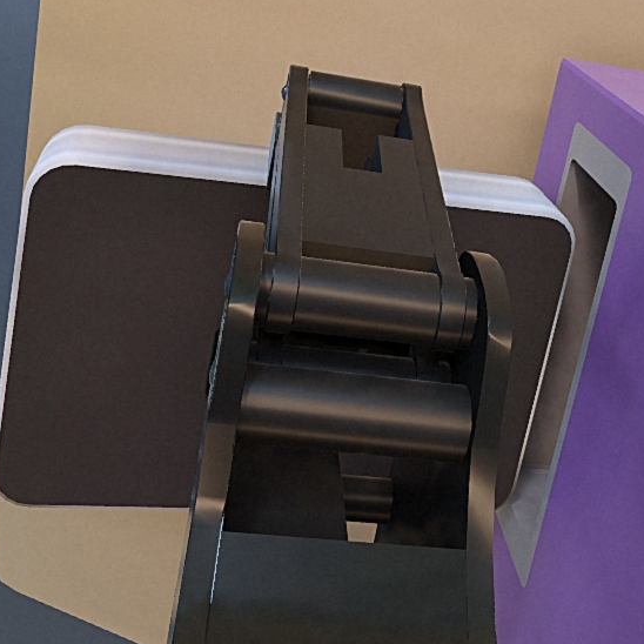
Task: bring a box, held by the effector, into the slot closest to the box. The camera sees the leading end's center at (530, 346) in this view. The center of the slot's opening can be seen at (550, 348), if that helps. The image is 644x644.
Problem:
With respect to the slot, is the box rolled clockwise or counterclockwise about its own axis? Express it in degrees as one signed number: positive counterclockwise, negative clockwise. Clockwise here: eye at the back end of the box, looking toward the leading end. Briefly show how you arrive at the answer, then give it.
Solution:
Across its leading end, its midline runs from (498, 475) to (563, 210)
Matched to the slot, that would run from (498, 474) to (563, 210)
So it's rolled about 0°
Answer: 0
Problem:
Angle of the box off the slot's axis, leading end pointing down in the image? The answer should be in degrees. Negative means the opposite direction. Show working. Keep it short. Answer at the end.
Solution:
Leading end at (530, 346)
50 mm back along its center line: (258, 327)
If it were straight, that would be at (257, 321)
The difference has a component of 6.2 px down in the image
At about 6.1 px/mm, that's 6.2 / 6.1 = 1.0 mm
Its back end leans asin(1.0 / 50) = 1° that way, so its leading end points up in the image
Answer: -1
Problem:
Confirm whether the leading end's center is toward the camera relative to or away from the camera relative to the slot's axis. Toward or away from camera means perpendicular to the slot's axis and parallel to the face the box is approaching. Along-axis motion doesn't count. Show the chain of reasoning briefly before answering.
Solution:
Leading end at (530, 346), slot at (550, 348)
Gap along the axis ≈ 0.9 mm
Pushed straight in, it lands at (534, 347)
Its miss has a component of 16.2 px away from the camera
Scale that way ≈ 2.06 px/mm
Offset = 16.2 / 2.06 = 7.9 mm
Answer: Away
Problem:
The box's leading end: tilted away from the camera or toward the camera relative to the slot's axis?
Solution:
Away
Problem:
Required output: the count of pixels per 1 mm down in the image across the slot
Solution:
5.9
